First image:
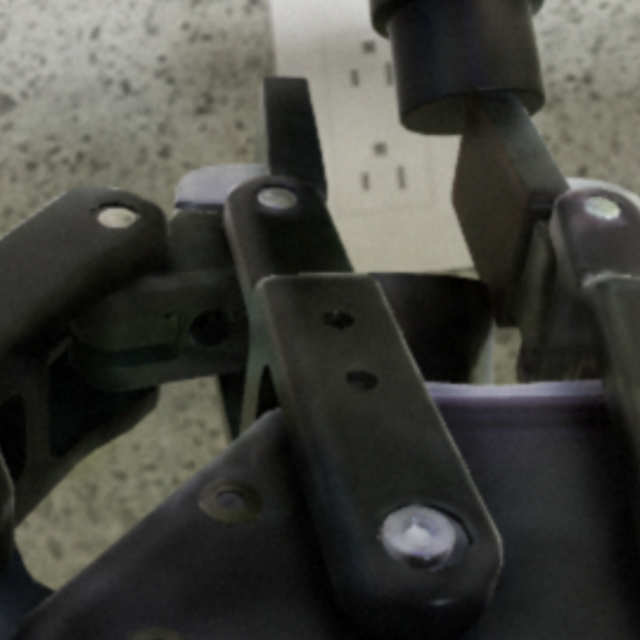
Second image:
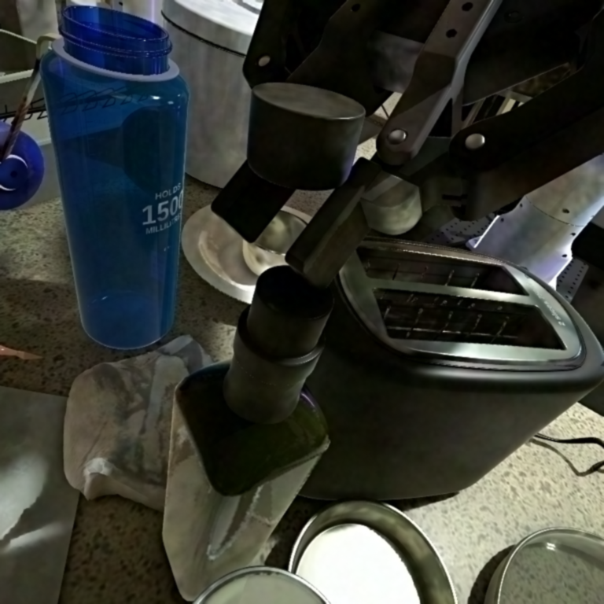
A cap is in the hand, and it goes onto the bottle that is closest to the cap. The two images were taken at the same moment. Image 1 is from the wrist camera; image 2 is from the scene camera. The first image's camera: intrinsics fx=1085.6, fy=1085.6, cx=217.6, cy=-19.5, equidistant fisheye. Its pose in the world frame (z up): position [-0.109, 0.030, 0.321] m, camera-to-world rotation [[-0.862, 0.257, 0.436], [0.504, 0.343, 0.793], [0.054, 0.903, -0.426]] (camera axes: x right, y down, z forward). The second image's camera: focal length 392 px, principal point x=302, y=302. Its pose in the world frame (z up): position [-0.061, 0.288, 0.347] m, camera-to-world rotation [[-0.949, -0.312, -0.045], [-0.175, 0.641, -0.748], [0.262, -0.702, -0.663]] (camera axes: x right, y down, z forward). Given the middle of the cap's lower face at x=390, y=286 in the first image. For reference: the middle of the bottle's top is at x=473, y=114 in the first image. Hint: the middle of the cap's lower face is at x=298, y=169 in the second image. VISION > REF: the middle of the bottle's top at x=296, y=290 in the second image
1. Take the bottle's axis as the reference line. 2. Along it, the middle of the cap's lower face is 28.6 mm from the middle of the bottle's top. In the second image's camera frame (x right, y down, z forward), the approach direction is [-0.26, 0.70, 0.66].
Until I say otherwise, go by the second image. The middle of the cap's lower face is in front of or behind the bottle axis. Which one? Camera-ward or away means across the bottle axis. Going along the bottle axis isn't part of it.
Behind

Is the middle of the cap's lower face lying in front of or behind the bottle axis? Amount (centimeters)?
1.87 cm behind

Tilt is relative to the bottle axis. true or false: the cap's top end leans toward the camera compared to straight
false

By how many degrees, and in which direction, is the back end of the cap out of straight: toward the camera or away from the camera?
2°, away from the camera

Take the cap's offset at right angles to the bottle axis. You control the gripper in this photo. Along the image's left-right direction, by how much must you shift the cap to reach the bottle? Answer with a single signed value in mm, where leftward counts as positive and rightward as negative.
-10.1 mm
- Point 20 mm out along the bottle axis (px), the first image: x=488, y=233
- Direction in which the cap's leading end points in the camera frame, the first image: [0.06, -0.91, 0.40]
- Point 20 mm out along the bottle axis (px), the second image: x=314, y=237
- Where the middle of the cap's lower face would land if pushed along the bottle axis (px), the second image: x=276, y=247
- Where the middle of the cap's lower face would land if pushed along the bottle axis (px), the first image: x=371, y=101

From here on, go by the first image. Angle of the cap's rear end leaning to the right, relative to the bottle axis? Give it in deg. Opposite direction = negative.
-7

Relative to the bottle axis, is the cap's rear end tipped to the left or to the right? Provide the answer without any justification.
Left

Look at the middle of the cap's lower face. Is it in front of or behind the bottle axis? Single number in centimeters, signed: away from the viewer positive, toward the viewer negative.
-1.43

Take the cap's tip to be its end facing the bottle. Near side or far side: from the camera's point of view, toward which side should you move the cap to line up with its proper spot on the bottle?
Far side
